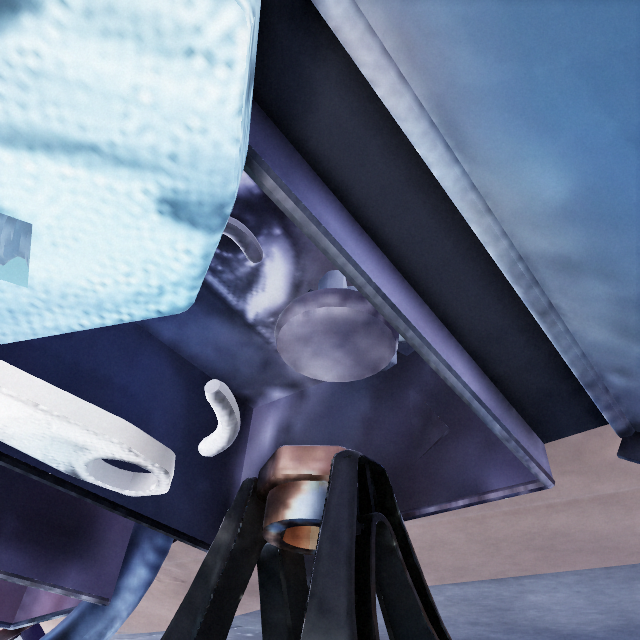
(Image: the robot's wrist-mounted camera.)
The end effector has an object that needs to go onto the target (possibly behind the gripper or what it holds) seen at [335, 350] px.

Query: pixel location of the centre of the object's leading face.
(317, 469)
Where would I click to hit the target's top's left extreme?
(275, 346)
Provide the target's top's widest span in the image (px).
119 px
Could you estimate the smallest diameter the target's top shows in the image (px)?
75 px
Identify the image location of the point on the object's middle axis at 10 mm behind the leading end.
(314, 511)
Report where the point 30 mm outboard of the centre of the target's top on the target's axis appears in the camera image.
(329, 460)
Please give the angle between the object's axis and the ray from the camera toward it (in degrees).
64°
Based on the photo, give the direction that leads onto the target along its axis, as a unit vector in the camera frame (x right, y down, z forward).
[0.06, -0.74, 0.67]
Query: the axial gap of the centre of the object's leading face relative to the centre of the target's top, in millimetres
26 mm
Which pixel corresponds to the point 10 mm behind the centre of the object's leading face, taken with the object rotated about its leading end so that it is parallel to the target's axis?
(314, 511)
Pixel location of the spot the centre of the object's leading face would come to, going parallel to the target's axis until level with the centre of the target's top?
(323, 380)
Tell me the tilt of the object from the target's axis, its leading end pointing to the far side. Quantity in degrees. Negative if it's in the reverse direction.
0
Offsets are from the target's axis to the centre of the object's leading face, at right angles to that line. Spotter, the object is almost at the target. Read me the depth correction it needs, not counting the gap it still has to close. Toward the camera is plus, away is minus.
+13 mm
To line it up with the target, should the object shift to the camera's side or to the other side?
the camera's side
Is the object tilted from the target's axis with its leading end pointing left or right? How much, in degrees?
right, 1°
